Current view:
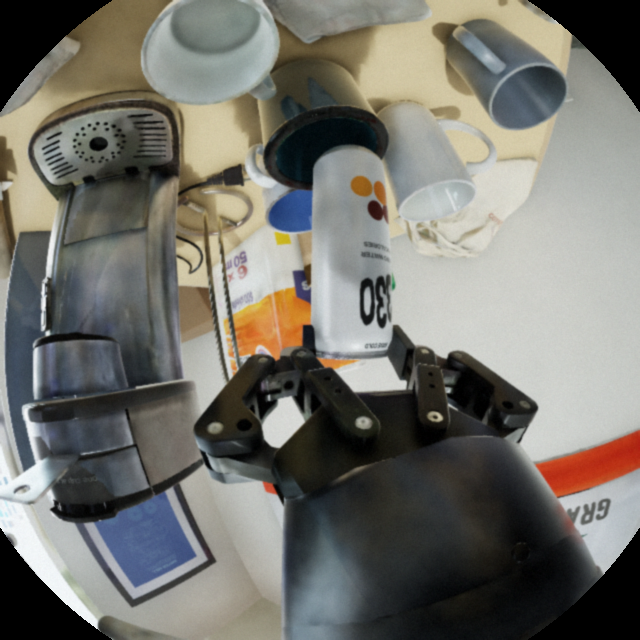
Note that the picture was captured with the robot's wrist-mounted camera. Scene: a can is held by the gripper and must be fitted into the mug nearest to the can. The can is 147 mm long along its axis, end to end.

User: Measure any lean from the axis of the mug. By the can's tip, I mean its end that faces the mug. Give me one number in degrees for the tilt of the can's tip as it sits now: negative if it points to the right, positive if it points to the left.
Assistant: -12°

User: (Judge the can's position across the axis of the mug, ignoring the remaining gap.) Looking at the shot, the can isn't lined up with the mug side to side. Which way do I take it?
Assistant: Left
